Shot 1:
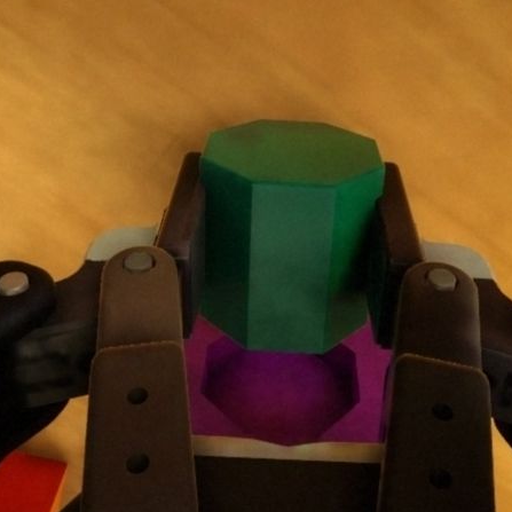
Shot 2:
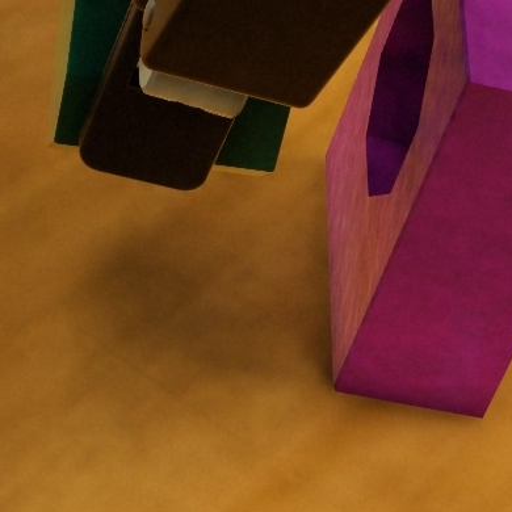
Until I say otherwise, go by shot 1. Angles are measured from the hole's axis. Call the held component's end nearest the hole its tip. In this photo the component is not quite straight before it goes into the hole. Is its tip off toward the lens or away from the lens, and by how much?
Toward the lens, 4.7°

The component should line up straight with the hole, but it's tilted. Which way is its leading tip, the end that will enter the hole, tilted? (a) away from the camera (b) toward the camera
b

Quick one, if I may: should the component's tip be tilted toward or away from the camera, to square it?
Away
